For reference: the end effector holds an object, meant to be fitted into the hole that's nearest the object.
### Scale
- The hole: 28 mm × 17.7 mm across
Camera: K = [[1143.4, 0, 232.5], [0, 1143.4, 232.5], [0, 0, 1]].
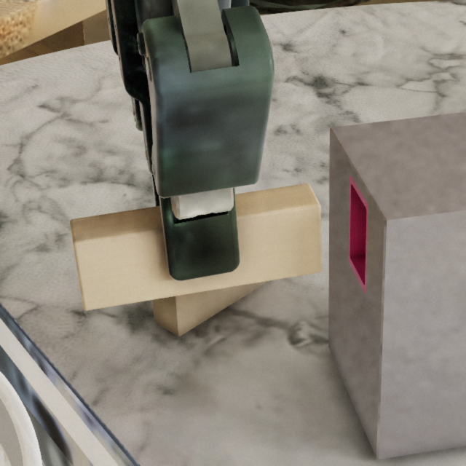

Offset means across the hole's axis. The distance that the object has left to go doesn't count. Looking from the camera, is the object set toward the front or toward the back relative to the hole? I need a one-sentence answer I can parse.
It is set toward the front.

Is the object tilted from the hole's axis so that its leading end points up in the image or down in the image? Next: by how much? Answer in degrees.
2° up

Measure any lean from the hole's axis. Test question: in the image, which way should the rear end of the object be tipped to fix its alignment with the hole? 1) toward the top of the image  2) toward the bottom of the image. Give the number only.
1

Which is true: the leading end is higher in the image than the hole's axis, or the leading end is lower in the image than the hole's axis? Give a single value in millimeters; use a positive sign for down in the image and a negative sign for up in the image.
-3.8

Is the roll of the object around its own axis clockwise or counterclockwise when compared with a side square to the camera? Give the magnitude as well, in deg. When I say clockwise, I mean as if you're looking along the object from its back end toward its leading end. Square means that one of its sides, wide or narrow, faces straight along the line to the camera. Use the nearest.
32° clockwise

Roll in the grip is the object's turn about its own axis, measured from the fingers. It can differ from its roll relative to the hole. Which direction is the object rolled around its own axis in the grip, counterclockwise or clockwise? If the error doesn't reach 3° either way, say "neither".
neither
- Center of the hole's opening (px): (357, 234)
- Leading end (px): (316, 227)
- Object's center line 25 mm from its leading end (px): (237, 239)
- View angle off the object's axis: 78°
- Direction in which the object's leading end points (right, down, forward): [0.98, -0.15, 0.13]
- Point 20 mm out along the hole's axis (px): (296, 242)

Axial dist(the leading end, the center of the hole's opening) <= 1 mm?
No
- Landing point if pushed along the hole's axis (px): (359, 221)
